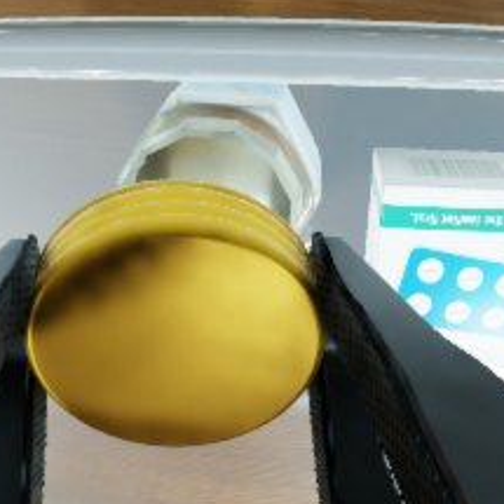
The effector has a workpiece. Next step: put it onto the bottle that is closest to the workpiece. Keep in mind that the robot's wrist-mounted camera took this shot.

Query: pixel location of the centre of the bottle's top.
[206, 217]
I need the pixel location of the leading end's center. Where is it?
[175, 302]
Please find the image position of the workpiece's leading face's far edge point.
[135, 394]
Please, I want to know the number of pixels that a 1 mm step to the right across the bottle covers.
5.3
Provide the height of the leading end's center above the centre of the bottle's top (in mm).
32.8 mm
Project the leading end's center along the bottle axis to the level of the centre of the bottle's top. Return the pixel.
[208, 216]
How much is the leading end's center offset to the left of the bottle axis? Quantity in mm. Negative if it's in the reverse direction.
-0.3
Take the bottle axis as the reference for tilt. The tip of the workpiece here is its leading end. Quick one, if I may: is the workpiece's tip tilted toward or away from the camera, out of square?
Toward
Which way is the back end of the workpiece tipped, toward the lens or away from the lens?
Away from the lens
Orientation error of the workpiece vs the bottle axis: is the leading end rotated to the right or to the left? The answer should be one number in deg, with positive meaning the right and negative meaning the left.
-13
